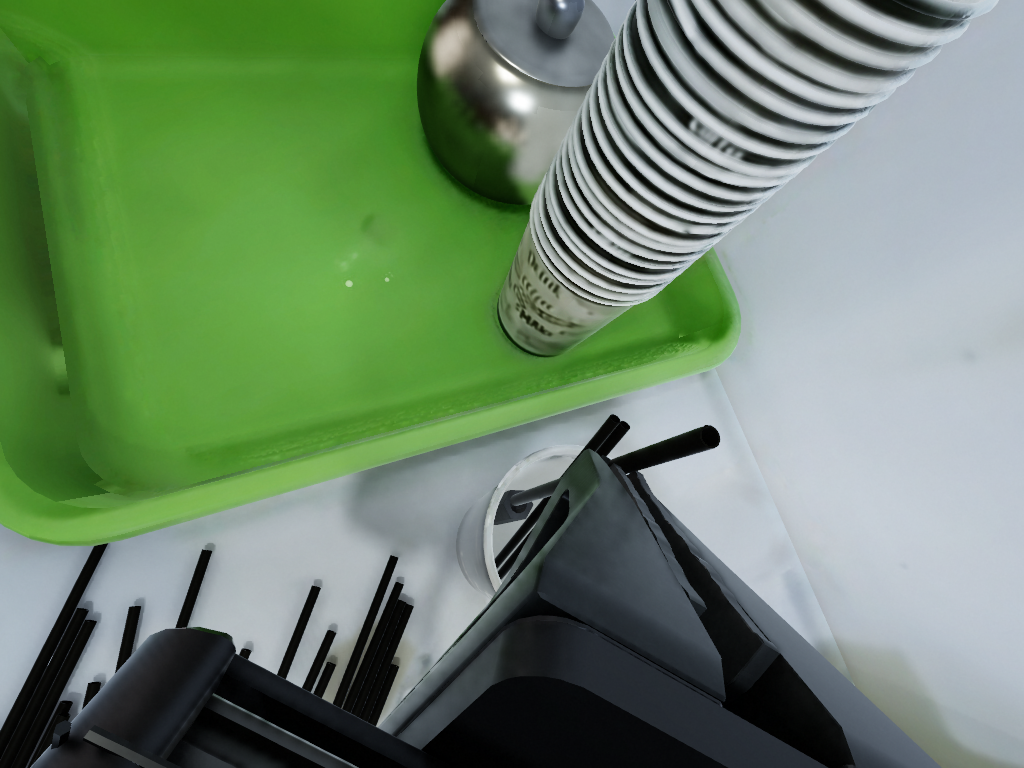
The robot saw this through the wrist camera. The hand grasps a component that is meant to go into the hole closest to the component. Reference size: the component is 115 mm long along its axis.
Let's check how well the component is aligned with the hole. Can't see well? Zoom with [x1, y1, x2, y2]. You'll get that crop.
[430, 450, 540, 560]
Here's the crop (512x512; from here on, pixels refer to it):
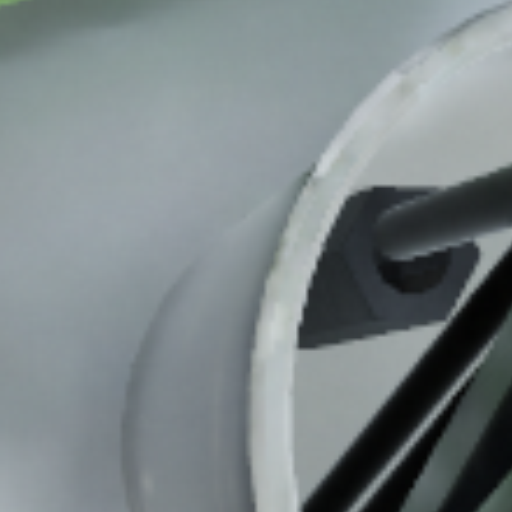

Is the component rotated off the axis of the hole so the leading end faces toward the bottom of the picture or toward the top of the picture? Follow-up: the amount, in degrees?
0 degrees

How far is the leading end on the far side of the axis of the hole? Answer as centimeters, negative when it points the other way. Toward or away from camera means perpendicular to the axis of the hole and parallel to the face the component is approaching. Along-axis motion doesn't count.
-0.89

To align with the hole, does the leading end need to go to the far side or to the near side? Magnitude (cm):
Far side, 0.89 cm

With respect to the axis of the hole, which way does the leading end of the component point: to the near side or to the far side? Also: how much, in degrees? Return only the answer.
0 degrees
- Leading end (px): [398, 233]
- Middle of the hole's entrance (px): [412, 252]
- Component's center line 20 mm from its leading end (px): [478, 207]
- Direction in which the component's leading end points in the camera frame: [-0.29, 0.30, 0.91]
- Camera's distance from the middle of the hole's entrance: 22.5 cm
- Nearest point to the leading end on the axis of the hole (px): [502, 225]
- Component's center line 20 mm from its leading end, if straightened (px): [479, 206]
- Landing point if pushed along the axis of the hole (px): [317, 260]
